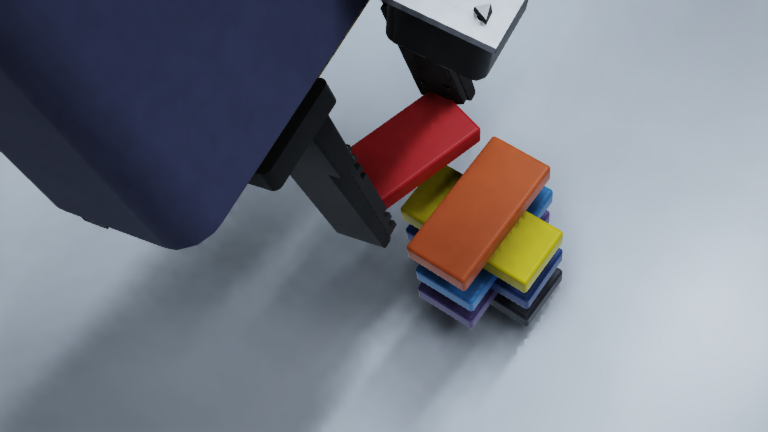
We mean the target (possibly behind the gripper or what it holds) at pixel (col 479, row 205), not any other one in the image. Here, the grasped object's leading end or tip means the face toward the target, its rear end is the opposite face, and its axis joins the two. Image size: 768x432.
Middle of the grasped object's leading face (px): (401, 160)
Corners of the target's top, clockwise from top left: (493, 133), (552, 165), (463, 284), (403, 246)
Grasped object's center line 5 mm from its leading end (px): (400, 152)
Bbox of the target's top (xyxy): [403, 133, 552, 284]
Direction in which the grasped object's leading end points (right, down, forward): [0.08, 0.45, 0.89]
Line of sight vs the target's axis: 28°
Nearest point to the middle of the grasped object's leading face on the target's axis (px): (478, 203)
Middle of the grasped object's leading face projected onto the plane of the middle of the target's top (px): (401, 163)

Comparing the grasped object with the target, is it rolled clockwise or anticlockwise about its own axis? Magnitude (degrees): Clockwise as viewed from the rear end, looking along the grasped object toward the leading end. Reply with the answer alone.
Clockwise, 15°

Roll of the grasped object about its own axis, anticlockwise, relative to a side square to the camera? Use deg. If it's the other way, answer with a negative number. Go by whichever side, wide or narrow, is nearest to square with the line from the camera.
32

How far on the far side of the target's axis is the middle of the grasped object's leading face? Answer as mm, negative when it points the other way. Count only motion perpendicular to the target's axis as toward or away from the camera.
17.1

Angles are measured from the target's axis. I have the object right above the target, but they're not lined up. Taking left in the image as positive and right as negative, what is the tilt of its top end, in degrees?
-2°

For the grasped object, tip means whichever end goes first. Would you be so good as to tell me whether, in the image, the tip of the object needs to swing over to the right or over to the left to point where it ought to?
It needs to swing 2° over to the right.
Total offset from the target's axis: 26.1 mm
